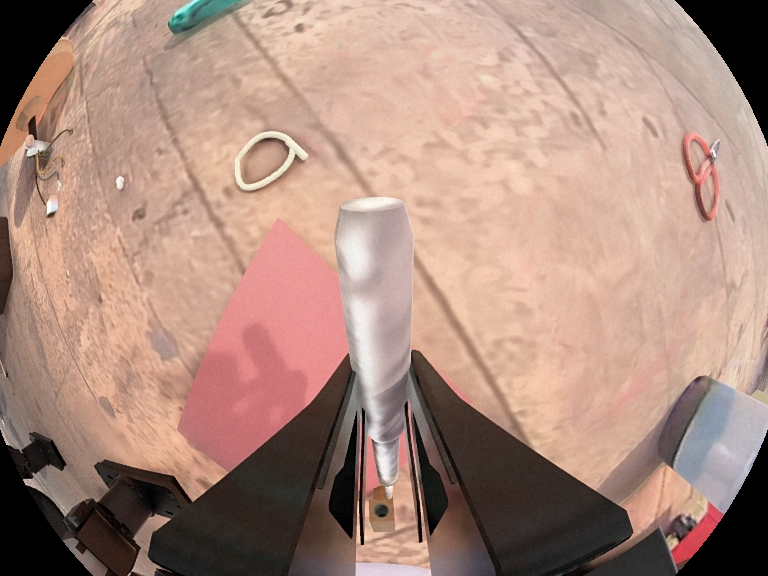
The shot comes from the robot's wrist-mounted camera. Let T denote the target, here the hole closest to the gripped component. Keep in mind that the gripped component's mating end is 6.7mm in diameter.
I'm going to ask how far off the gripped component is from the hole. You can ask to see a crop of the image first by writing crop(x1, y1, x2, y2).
crop(350, 460, 450, 560)
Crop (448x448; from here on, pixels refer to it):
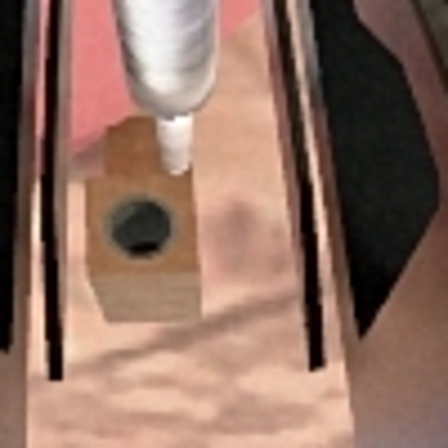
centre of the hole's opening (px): (140, 226)
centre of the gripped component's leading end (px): (175, 161)
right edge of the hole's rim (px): (171, 223)
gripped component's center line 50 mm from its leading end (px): (167, 34)
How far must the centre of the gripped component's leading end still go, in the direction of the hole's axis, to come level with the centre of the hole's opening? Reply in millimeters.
Can't tell exactly when looking along the axis: probably 0 to 18 mm. A side view would settle it.
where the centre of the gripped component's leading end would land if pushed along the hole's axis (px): (177, 181)
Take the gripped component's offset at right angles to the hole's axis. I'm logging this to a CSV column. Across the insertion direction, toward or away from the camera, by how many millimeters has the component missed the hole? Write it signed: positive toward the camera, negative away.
-7.1
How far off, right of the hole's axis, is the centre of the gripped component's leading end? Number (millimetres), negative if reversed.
6.3
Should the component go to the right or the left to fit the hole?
It should go to the left.
